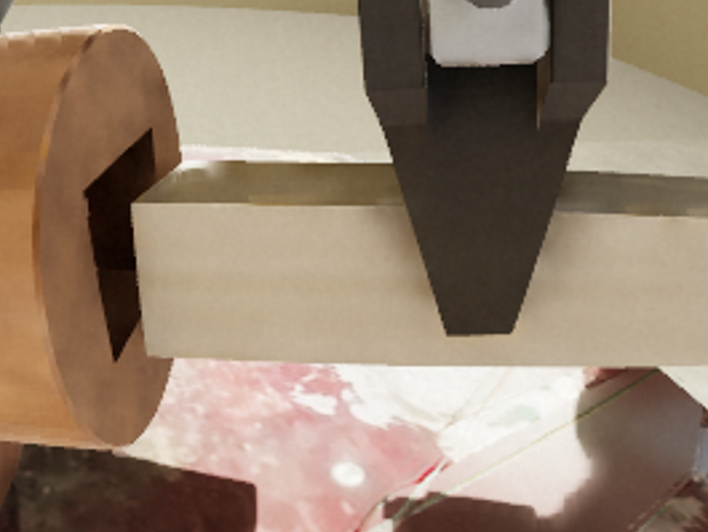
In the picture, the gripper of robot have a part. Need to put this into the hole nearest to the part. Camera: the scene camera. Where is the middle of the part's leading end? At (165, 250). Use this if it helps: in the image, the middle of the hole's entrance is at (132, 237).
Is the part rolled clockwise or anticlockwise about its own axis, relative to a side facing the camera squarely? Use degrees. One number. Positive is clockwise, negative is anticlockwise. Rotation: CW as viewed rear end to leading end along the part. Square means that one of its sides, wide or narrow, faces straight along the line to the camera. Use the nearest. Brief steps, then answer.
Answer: Across its leading end, its midline runs from (160, 178) to (171, 318)
Square to the camera, that would run from (168, 176) to (164, 324)
So it's rolled about 19° anticlockwise
Answer: -19
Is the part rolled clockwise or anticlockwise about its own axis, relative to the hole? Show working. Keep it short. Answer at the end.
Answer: Across its leading end, its midline runs from (160, 178) to (171, 318)
Matched to the hole, that would run from (158, 180) to (173, 315)
So it's rolled about 6° clockwise
Answer: Clockwise
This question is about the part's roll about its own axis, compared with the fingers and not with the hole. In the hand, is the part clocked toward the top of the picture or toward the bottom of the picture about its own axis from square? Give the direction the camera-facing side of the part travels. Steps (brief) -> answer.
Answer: Across its leading end, its midline runs from (160, 178) to (171, 318)
Square in the fingers, that would run from (156, 182) to (174, 313)
So it's rolled about 9° toward the top of the picture
Answer: Up
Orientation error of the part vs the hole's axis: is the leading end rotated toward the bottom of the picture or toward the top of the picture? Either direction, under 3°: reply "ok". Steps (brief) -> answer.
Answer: Leading end at (165, 250)
50 mm back along its center line: (556, 260)
If it were straight, that would be at (556, 253)
The difference has a component of 6.6 px toward the bottom of the picture
At about 7.86 px/mm, that's 6.6 / 7.86 = 0.8 mm
Its rear end leans asin(0.8 / 50) = 1° that way, so its leading end points toward the top of the picture
Answer: ok
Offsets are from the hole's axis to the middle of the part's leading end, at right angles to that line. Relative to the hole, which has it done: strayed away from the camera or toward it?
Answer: toward
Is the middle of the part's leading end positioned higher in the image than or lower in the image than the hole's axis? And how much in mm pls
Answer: 1.8 mm lower
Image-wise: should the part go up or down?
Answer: Up
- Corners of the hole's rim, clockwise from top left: (83, 190), (151, 126), (167, 270), (114, 365)
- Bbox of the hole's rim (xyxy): [83, 126, 167, 365]
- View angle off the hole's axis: 70°
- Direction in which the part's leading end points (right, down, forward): [-1.00, -0.02, -0.03]
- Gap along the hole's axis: 6.4 mm
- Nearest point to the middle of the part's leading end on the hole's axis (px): (176, 237)
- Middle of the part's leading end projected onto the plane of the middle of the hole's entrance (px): (119, 250)
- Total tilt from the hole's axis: 1°
